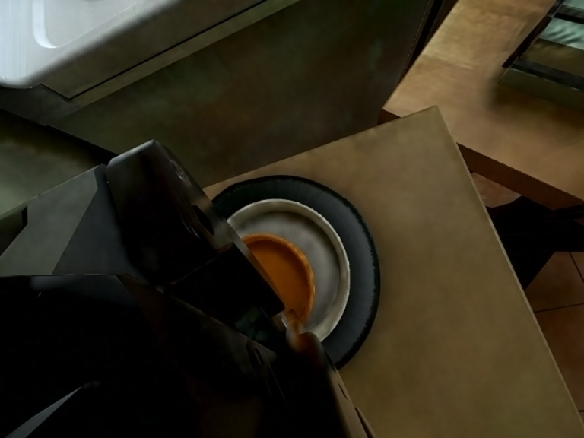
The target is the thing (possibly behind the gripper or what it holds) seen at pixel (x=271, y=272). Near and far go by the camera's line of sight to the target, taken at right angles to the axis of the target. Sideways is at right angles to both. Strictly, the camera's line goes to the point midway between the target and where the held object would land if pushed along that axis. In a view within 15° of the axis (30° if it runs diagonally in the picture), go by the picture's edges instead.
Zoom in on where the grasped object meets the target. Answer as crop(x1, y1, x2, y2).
crop(120, 100, 450, 430)
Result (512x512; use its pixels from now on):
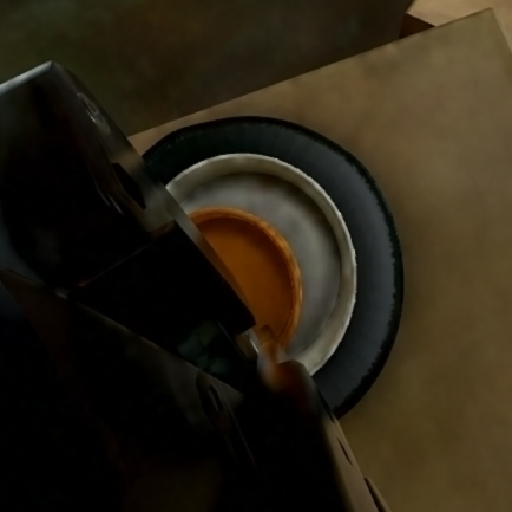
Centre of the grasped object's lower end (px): (227, 286)
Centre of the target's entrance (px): (234, 268)
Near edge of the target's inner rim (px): (336, 219)
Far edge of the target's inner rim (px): (141, 312)
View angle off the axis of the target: 20°
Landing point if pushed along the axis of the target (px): (231, 284)

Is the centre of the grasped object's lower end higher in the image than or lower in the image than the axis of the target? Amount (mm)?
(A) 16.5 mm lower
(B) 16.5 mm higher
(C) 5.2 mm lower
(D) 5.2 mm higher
C

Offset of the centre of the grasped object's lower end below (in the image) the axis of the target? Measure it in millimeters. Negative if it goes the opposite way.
+5.2

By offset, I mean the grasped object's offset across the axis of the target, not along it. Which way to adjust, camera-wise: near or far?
Near.

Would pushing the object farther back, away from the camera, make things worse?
Yes
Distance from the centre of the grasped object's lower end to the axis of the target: 6.4 mm
